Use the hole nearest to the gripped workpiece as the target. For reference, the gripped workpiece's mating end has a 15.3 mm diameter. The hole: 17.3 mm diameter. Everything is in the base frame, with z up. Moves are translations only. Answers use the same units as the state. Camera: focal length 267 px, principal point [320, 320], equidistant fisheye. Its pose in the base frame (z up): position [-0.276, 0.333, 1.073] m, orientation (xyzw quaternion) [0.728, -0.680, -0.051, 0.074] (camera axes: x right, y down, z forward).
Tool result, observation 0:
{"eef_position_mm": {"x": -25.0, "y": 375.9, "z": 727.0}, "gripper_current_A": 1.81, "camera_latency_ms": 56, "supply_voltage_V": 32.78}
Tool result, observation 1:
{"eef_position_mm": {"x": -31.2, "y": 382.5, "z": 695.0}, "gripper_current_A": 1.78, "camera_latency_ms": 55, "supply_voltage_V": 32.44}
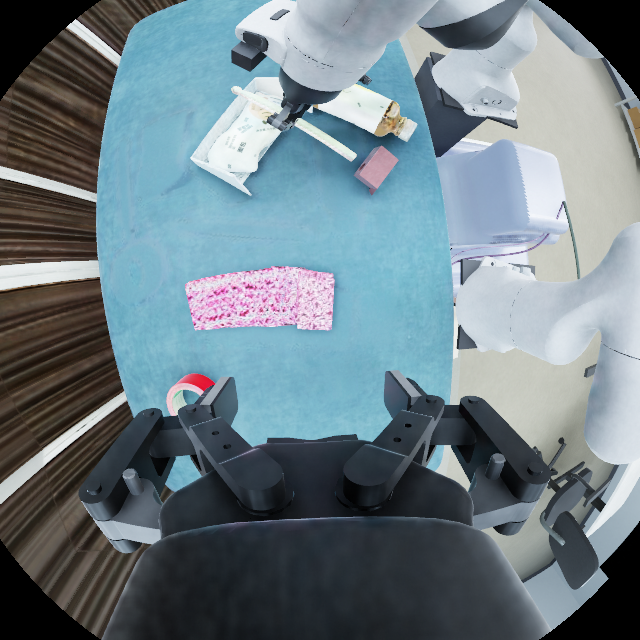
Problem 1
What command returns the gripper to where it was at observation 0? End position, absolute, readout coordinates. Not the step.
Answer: {"x": -25.0, "y": 375.9, "z": 727.0}
